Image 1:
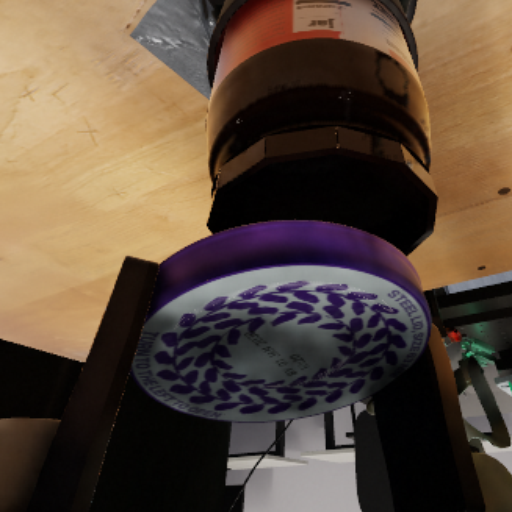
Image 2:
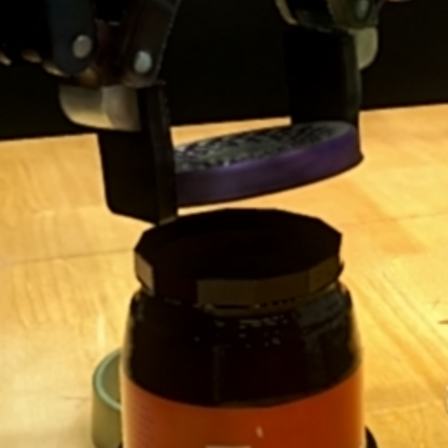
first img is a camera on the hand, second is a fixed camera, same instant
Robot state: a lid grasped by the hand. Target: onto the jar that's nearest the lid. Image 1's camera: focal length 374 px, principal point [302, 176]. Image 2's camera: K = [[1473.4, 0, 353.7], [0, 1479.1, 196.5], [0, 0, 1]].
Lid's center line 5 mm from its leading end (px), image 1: [283, 342]
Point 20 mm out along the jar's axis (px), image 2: [237, 174]
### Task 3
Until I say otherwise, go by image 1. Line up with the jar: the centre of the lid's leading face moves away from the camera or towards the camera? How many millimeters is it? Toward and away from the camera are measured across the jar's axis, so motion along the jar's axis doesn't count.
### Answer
5.4 mm towards
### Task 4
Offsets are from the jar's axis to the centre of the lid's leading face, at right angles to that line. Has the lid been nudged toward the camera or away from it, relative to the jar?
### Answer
Away from it
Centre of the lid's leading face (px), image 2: [244, 179]
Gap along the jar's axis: 22.1 mm
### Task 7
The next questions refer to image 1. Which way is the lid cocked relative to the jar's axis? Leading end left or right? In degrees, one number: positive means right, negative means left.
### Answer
-6
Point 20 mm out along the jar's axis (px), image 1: [326, 302]
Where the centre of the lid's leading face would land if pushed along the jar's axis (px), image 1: [283, 241]
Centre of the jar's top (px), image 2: [239, 241]
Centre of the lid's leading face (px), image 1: [282, 321]
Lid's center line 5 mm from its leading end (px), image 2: [241, 162]
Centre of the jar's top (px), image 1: [322, 229]
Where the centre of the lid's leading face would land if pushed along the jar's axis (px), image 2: [246, 255]
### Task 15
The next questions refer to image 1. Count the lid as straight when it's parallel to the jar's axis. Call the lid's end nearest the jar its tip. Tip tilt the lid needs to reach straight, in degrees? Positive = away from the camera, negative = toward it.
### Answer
-11°
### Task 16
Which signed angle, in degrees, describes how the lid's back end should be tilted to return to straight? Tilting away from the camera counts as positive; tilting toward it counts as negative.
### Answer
+11°
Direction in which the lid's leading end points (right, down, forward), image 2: [0.17, 0.97, 0.18]
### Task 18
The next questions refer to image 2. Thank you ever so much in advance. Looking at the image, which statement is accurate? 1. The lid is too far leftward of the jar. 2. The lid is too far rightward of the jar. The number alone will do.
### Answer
2
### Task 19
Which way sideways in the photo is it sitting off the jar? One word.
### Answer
right
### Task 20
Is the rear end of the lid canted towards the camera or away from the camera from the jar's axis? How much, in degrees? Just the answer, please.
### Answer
9 degrees away
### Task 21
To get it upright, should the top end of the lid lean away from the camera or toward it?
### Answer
toward
